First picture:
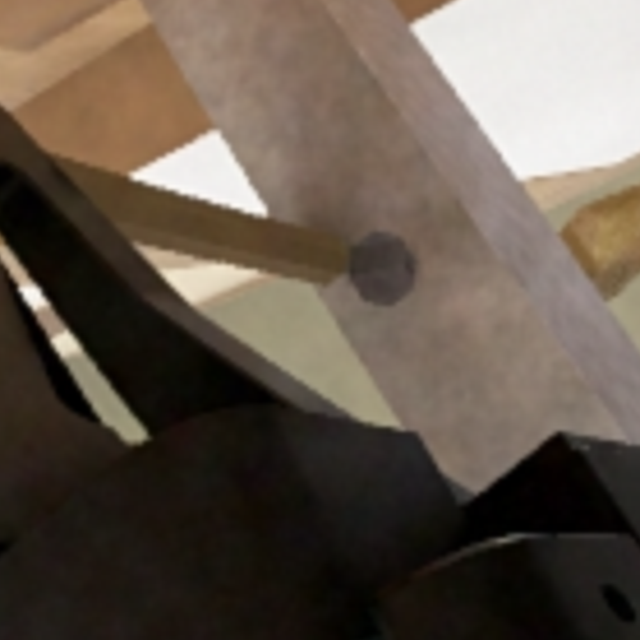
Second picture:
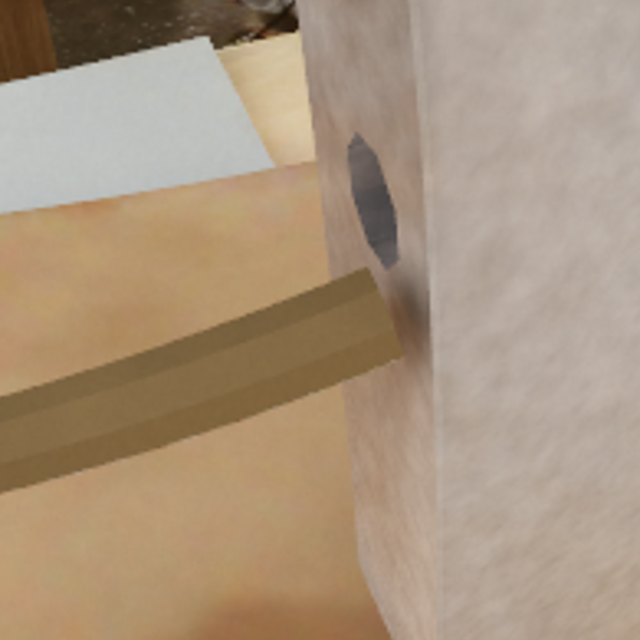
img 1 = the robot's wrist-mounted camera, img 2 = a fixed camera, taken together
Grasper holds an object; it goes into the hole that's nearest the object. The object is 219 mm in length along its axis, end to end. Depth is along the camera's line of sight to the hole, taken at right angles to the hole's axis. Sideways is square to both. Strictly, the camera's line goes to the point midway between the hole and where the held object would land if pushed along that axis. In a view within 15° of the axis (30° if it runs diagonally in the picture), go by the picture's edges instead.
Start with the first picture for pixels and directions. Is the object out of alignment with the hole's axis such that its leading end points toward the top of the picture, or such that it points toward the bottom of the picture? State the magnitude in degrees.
12.6° down
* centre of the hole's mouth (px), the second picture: (372, 201)
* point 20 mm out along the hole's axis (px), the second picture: (152, 258)

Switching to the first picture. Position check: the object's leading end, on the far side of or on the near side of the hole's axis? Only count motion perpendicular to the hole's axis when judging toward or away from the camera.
far side
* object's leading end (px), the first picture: (324, 259)

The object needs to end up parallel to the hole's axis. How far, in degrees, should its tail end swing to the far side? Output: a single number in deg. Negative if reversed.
-0.6
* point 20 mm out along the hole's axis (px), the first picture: (321, 281)
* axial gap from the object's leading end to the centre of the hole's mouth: 2 mm
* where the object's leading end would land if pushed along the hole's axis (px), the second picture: (406, 306)
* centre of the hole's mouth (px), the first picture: (381, 268)
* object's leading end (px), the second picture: (385, 312)

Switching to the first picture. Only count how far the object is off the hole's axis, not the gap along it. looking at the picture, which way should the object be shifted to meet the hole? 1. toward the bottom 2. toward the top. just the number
1
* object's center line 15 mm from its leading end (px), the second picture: (222, 376)
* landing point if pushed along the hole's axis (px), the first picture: (330, 258)
